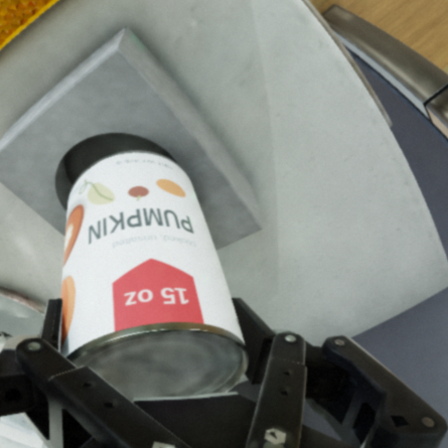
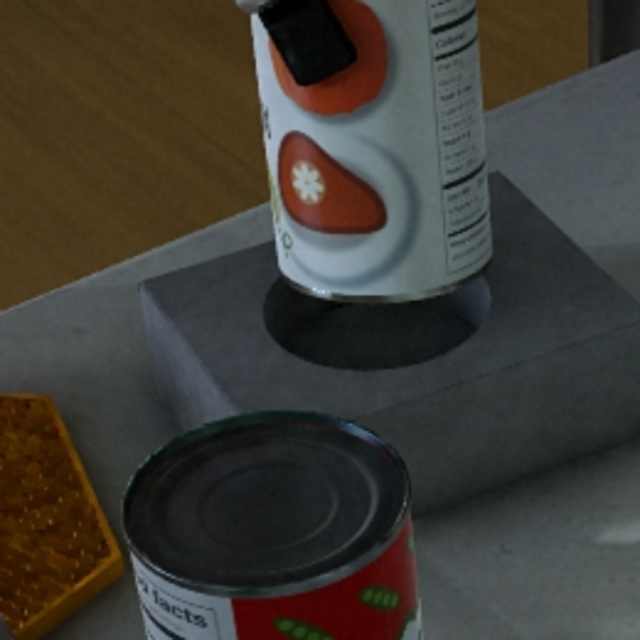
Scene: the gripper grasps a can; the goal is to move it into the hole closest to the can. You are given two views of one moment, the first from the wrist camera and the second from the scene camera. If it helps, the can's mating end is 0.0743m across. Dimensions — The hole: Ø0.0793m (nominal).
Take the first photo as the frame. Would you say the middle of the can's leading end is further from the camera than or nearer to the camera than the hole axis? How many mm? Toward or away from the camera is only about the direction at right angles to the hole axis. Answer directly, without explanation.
further, 1.0 mm

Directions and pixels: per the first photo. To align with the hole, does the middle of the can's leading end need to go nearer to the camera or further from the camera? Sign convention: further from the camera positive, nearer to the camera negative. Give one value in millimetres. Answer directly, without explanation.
-1.0

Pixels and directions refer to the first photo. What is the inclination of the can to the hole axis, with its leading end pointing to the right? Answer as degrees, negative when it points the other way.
-10

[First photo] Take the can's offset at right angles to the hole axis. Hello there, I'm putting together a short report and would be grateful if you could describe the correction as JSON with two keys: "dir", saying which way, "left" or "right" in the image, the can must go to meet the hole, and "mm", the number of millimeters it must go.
{"dir": "left", "mm": 8.6}

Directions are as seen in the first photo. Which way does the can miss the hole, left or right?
right

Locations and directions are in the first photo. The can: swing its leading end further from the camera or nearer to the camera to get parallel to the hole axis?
nearer

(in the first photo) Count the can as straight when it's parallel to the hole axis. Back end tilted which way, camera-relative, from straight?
Toward the camera.
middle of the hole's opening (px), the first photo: (119, 190)
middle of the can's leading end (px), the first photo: (131, 205)
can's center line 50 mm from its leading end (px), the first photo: (140, 267)
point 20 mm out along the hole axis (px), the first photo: (115, 211)
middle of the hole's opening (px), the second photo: (376, 303)
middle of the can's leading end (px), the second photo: (386, 263)
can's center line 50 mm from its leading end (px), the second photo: (374, 124)
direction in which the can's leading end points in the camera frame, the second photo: [0.05, 0.89, 0.45]
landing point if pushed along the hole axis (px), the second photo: (388, 290)
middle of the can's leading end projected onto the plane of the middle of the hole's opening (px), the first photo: (132, 194)

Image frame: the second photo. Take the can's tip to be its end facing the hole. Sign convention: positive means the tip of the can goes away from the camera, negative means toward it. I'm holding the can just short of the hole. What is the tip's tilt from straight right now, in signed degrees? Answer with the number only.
-11

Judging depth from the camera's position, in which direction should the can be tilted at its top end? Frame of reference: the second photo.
Toward the camera's position
